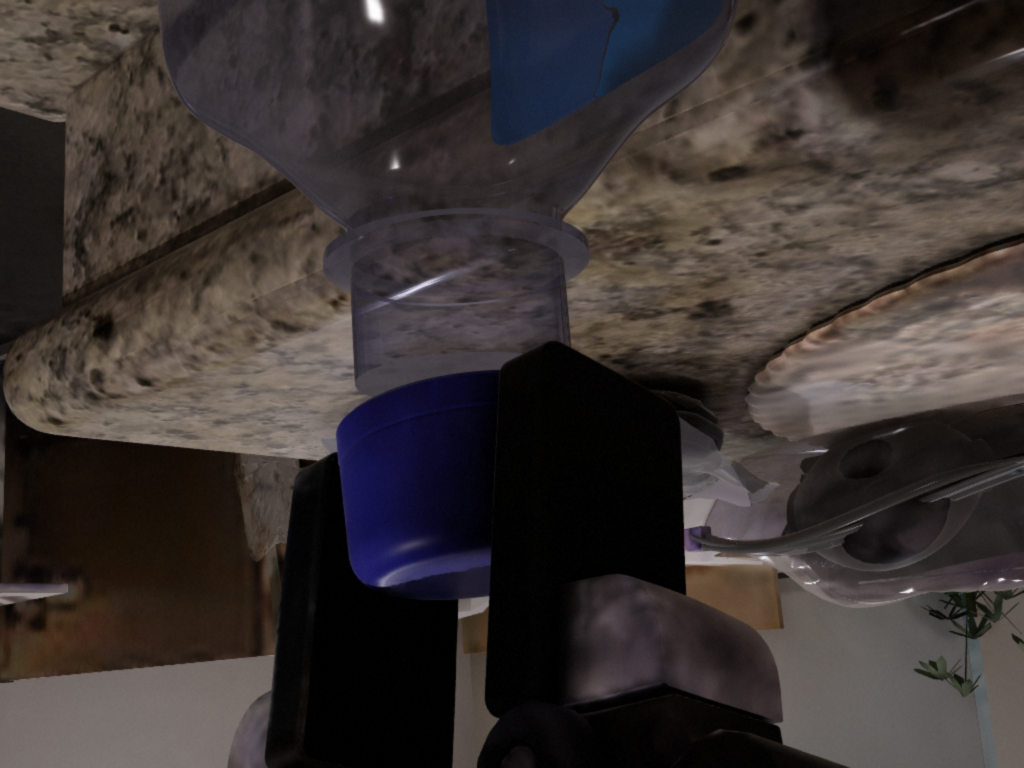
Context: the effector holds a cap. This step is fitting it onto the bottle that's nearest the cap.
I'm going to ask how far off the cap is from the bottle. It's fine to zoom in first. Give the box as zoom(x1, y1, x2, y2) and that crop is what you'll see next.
zoom(280, 250, 660, 630)
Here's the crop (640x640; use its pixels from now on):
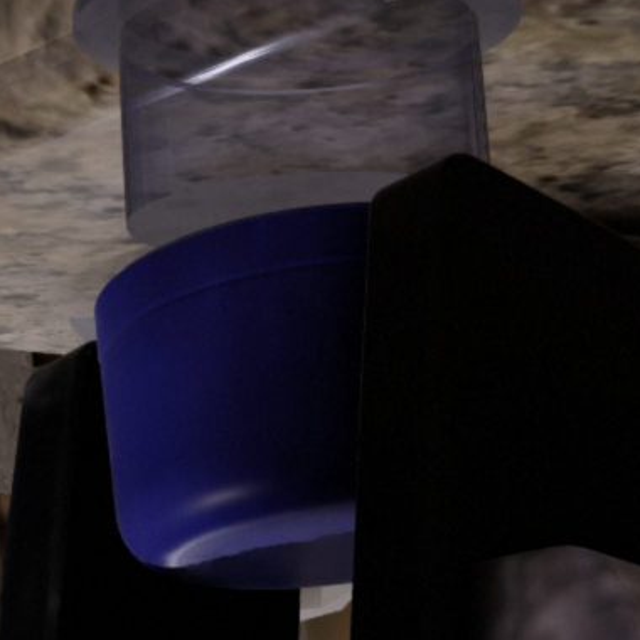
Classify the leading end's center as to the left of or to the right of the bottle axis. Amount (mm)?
0 mm
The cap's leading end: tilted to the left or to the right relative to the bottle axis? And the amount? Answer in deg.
left, 4°
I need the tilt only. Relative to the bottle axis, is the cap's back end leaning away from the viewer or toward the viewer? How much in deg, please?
toward, 8°
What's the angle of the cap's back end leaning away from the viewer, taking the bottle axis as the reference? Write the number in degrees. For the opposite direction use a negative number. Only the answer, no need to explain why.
-8
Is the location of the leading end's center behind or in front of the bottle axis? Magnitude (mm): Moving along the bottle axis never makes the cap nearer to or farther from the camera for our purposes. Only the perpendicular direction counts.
0 mm
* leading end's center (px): (317, 286)
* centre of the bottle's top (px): (310, 220)
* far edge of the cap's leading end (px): (323, 356)
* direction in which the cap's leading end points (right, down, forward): [-0.13, -0.92, 0.37]
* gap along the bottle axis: 5 mm
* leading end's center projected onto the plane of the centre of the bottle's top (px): (313, 218)
